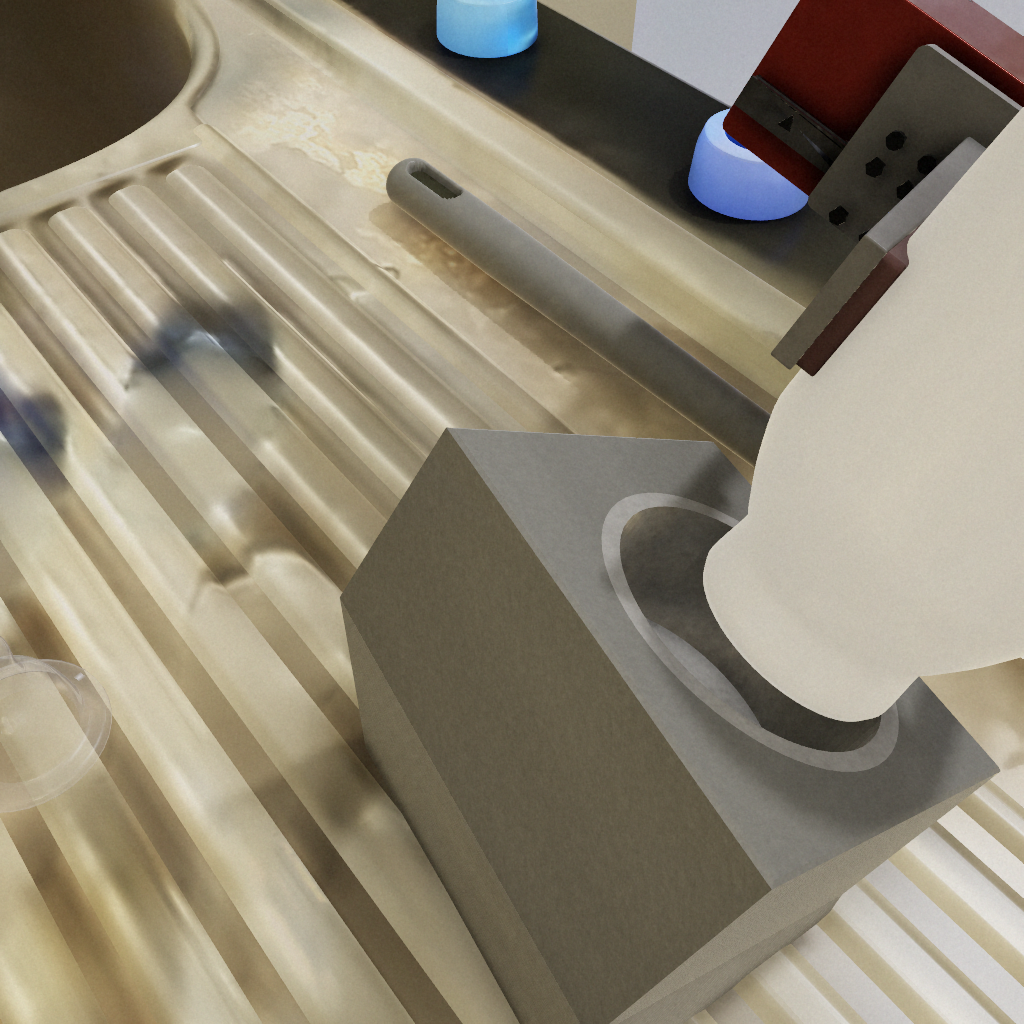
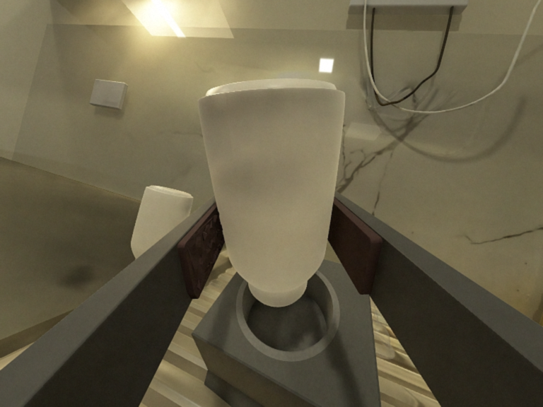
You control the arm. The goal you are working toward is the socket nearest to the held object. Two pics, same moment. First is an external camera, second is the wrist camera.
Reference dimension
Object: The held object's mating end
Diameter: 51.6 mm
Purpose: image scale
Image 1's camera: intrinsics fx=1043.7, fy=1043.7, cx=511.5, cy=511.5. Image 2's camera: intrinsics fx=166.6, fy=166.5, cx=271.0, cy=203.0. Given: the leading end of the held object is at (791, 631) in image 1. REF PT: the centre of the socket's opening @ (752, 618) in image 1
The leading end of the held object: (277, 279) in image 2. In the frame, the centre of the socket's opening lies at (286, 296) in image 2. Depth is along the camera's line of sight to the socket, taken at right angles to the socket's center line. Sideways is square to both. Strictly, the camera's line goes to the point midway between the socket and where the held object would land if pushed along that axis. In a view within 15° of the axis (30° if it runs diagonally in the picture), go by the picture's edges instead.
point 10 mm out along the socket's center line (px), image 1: (789, 580)
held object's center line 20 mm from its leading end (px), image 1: (876, 549)
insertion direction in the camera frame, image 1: [-0.50, 0.70, 0.51]
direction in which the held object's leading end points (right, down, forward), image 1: [-0.51, 0.69, 0.52]
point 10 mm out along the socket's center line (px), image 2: (286, 285)
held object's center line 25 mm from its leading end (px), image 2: (276, 249)
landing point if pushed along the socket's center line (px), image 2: (277, 286)
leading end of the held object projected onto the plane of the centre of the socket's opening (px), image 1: (766, 656)
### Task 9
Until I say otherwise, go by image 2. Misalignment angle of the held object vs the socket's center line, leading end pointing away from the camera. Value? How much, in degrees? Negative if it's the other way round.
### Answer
-0.5
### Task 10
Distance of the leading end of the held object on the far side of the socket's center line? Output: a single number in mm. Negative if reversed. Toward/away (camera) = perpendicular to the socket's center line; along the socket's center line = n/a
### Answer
+6.9
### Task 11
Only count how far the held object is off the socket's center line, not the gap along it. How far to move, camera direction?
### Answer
6.9 mm toward the camera.
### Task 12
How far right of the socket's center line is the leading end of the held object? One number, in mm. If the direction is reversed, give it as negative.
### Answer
-5.7
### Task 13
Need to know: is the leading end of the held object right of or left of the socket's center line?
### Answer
left
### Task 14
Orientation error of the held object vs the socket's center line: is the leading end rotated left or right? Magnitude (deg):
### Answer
1.1° right
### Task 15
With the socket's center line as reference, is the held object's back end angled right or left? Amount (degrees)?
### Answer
1.1° left
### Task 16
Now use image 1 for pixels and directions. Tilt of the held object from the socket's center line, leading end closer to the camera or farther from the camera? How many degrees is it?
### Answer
0.4° farther
